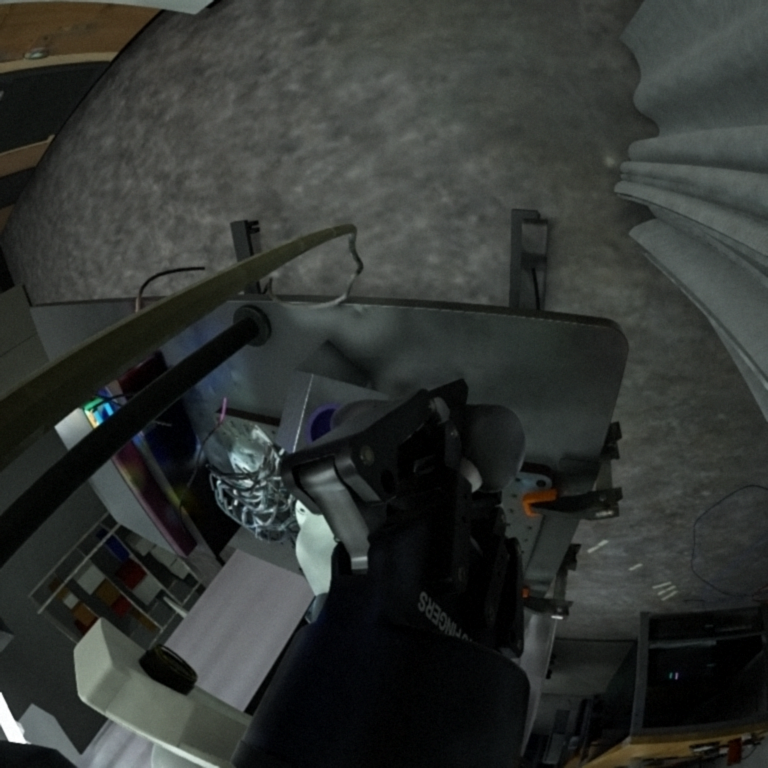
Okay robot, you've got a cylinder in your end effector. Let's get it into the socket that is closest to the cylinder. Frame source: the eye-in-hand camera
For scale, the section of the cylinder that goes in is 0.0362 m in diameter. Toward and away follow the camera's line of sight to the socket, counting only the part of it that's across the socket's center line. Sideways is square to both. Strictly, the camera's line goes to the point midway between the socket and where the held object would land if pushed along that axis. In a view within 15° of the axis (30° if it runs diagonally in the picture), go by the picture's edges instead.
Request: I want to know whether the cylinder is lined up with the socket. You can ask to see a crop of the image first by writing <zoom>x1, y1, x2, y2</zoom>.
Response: <zoom>260, 350, 390, 480</zoom>
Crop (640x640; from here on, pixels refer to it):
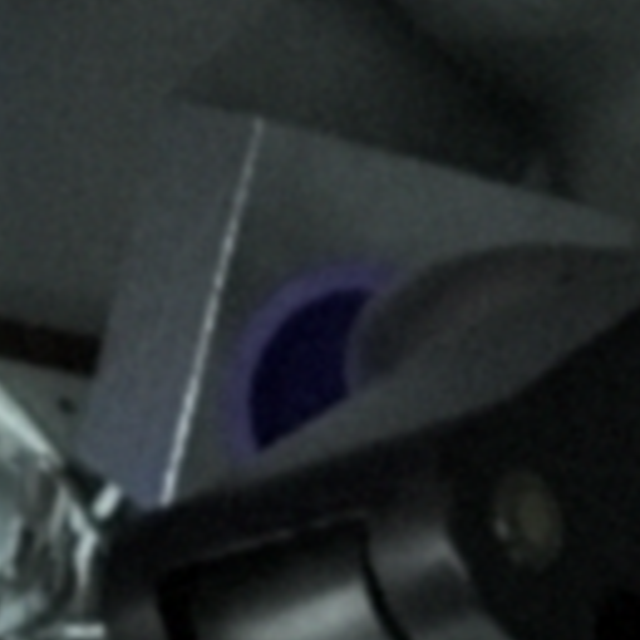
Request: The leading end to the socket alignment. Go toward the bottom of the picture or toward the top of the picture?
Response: Down
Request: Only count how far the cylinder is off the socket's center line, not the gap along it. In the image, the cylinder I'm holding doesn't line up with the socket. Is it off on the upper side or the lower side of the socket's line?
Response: upper
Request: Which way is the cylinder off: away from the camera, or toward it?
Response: toward
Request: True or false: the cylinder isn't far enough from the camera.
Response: True
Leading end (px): [414, 359]
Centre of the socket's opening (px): [350, 396]
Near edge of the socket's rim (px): [258, 357]
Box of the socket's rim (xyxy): [249, 288, 447, 502]
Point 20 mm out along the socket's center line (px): [403, 420]
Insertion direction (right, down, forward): [-0.54, -0.09, 0.84]
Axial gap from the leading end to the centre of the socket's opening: 33.3 mm
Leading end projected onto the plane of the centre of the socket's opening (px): [324, 323]
